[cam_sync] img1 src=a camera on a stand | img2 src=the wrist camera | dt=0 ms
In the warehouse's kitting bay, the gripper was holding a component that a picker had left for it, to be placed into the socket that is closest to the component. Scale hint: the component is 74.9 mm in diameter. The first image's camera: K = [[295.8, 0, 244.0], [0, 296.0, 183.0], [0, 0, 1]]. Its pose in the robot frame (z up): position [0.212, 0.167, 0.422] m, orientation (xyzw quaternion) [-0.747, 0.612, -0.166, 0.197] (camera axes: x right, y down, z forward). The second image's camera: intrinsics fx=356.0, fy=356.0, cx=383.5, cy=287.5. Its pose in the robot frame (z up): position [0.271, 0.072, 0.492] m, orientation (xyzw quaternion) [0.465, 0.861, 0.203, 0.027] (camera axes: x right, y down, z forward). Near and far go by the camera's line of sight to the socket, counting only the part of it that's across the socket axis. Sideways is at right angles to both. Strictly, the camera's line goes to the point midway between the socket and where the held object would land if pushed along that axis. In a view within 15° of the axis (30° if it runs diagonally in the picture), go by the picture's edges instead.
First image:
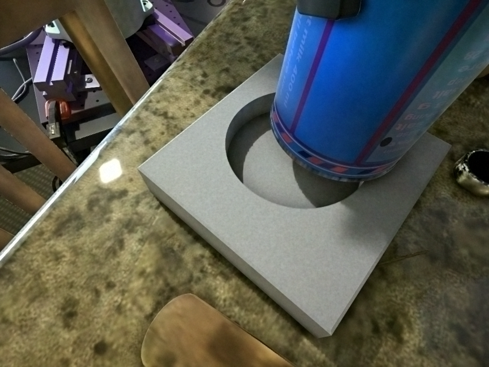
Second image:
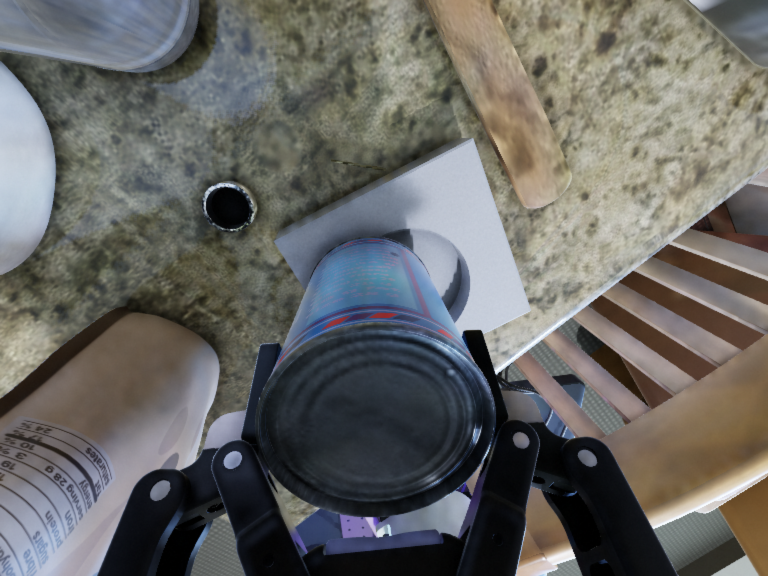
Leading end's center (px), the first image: (336, 124)
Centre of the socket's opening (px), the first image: (297, 142)
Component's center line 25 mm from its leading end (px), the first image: (355, 89)
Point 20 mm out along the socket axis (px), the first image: (304, 117)
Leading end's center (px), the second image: (370, 296)
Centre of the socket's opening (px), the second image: (408, 291)
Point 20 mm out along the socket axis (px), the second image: (415, 305)
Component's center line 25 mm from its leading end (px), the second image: (371, 314)
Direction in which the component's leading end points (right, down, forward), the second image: [-0.05, -0.36, 0.93]
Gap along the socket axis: 3.5 mm
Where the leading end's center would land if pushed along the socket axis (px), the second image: (370, 294)
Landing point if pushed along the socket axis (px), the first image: (334, 128)
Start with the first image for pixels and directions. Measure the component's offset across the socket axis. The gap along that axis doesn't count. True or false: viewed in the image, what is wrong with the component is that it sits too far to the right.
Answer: True
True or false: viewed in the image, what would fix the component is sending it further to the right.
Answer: False
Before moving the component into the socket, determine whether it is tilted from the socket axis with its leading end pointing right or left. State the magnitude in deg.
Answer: 4.4 deg left
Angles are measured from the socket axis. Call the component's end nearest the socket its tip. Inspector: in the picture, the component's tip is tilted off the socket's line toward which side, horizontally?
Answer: Left
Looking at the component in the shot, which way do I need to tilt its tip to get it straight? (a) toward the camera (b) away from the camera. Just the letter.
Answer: b
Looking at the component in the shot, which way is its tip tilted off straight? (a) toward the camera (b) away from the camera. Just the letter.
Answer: a
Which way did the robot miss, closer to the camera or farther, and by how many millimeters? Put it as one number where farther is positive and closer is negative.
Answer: +17.2 mm
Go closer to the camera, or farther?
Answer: Closer.
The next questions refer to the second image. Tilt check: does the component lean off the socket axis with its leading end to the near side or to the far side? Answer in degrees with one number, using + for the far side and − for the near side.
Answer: 2.8
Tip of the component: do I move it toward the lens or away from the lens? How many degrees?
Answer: Toward the lens, 2.8°
